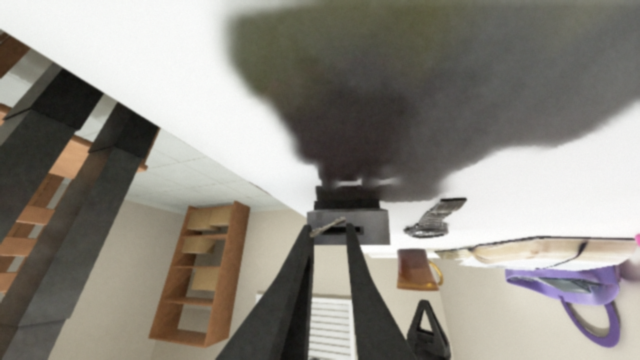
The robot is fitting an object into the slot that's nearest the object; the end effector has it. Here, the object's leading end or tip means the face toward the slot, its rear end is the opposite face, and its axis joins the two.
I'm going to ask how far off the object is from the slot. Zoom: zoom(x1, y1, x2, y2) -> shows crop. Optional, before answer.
zoom(280, 160, 380, 260)
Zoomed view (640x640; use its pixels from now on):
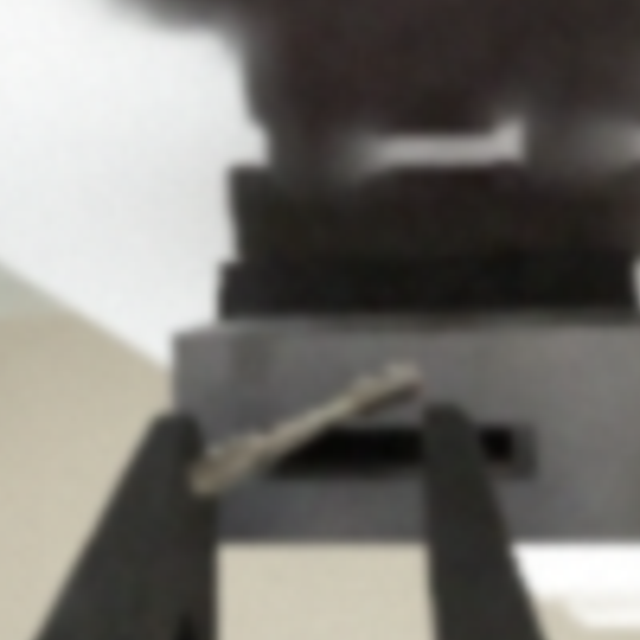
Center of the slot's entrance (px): [395, 453]
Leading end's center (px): [314, 423]
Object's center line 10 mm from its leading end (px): [302, 426]
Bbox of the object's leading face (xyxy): [204, 360, 425, 486]
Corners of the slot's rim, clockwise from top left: [276, 431], [515, 428], [517, 475], [278, 478]
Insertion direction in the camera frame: [0.13, 0.10, 0.99]
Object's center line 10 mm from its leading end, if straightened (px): [303, 440]
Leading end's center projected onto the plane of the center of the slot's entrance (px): [317, 418]

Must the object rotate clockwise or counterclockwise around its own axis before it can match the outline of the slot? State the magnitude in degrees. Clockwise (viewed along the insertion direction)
Clockwise, 23 degrees

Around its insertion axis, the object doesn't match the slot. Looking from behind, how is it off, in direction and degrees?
Counter-clockwise by 23°

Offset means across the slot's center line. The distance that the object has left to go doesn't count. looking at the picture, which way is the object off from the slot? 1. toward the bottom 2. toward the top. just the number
2

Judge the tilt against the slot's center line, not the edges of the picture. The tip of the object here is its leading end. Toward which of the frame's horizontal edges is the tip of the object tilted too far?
Toward the bottom edge

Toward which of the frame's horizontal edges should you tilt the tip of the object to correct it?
Toward the top edge

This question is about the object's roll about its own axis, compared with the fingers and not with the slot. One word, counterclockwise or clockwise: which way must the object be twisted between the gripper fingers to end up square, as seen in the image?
clockwise

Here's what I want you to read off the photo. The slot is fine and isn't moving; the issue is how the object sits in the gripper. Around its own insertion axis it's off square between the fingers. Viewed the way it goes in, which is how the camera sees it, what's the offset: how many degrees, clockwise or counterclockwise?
23 degrees counterclockwise

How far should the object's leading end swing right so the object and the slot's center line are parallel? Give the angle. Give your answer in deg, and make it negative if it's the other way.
0
